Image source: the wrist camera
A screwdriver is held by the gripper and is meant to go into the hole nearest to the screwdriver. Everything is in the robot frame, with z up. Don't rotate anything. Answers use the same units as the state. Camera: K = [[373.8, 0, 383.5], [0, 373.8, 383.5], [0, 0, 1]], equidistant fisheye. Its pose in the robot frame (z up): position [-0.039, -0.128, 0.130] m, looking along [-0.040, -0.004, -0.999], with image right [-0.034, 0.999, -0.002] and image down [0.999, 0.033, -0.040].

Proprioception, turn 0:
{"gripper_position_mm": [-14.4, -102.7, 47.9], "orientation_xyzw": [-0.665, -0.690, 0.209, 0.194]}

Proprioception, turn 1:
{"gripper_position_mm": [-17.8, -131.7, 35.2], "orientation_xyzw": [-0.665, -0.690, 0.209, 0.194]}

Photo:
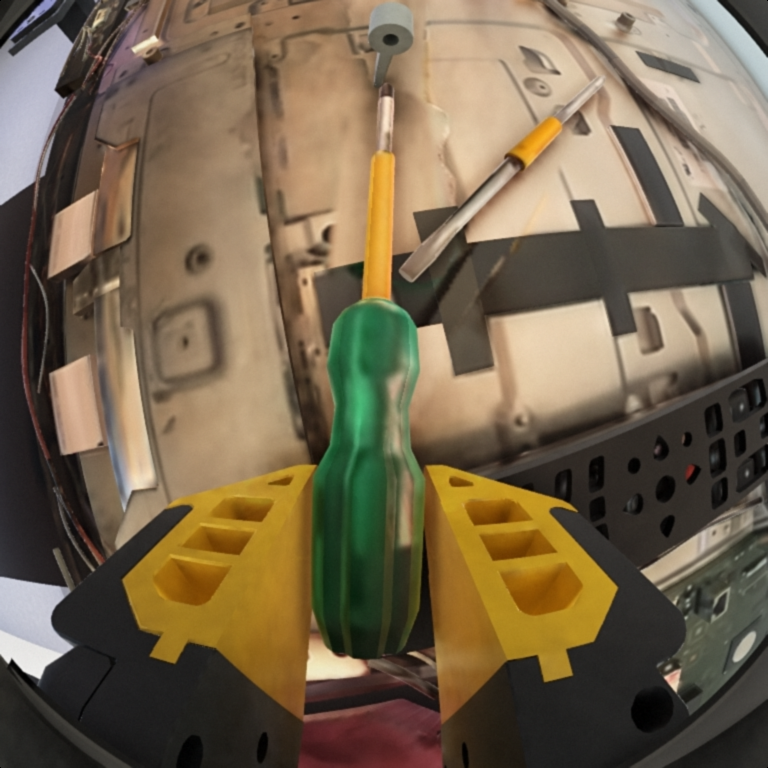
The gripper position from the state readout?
[-17.8, -131.7, 35.2]
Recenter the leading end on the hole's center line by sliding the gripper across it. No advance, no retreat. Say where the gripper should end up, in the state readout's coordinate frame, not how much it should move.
[-17.8, -130.8, 47.3]
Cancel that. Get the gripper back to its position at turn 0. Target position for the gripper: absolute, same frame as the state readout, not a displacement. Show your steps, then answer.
Now at [-17.8, -131.7, 35.2]
Move by [3.4, 29.0, 12.7]
x: -17.8 + 3.4 = -14.4
y: -131.7 + 29.0 = -102.7
z: 35.2 + 12.7 = 47.9
Final answer: [-14.4, -102.7, 47.9]
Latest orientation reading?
[-0.665, -0.690, 0.209, 0.194]
